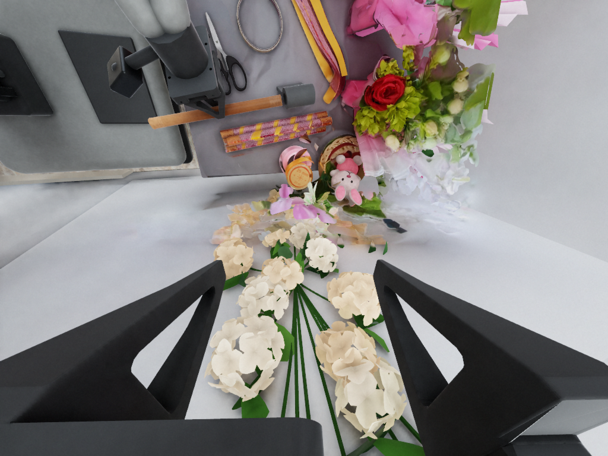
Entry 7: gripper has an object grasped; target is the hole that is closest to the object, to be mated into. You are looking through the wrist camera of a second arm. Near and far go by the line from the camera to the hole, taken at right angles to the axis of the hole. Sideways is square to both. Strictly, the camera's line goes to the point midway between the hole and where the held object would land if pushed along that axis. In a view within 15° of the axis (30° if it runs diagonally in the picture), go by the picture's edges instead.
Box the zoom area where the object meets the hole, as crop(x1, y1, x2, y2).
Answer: crop(220, 60, 320, 160)
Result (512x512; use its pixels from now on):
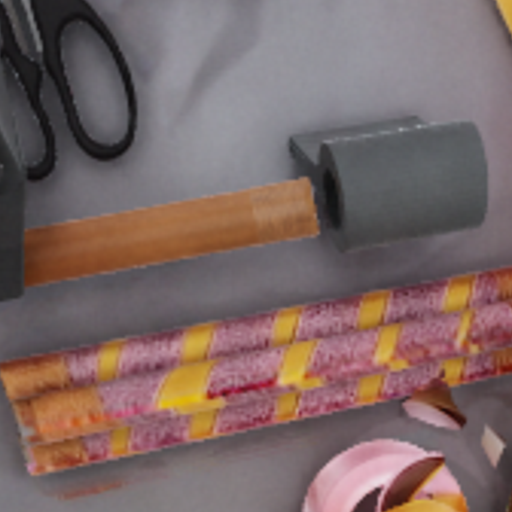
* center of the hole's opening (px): [332, 199]
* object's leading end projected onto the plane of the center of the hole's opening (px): [336, 202]
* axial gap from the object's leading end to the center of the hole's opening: 8.7 mm
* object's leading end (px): [314, 206]
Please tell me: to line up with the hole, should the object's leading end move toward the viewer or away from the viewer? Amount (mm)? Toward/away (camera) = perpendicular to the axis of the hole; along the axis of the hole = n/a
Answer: Hard to tell from this view: somewhere between 2.0 mm toward and 18.0 mm away. I'd look again from closer, or from another side.
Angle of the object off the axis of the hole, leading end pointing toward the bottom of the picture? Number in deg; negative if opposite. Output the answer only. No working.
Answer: 0
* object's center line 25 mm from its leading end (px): [248, 218]
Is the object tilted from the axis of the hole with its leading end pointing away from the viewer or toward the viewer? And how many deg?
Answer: 9° toward
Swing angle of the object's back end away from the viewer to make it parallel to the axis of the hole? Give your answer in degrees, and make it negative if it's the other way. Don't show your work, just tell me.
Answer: -9
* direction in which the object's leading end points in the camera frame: [0.98, -0.22, 0.05]
